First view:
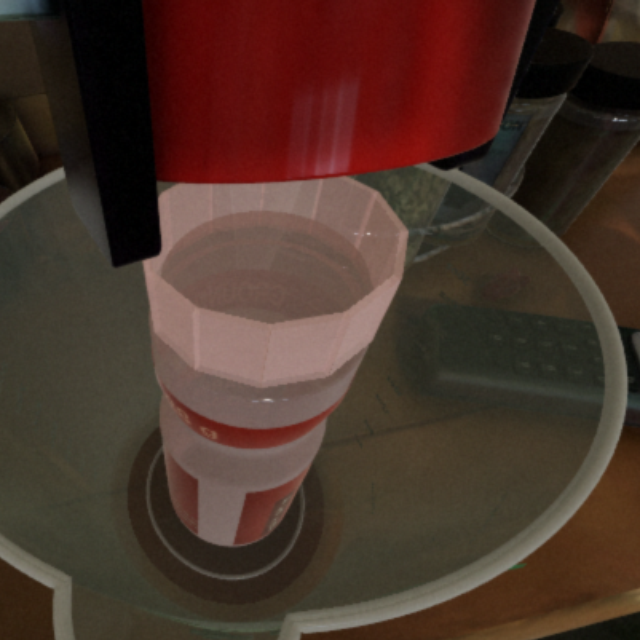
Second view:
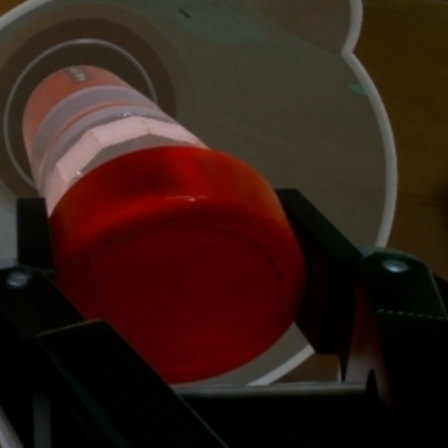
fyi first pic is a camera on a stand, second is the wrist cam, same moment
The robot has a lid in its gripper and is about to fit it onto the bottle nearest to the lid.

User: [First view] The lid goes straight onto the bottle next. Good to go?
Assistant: Not yet. Swing the lid's tail end 7 degrees to the right and 18 degrees nearer to the camera, pivoting on its leading end. Then push it straight on.
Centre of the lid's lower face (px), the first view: (283, 140)
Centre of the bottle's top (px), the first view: (268, 229)
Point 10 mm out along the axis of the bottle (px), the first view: (275, 177)
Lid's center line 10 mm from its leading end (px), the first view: (286, 59)
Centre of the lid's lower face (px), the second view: (161, 244)
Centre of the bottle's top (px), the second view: (146, 222)
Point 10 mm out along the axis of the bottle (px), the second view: (156, 236)
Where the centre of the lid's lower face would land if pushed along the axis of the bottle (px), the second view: (145, 221)
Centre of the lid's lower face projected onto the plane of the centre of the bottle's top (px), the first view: (270, 229)
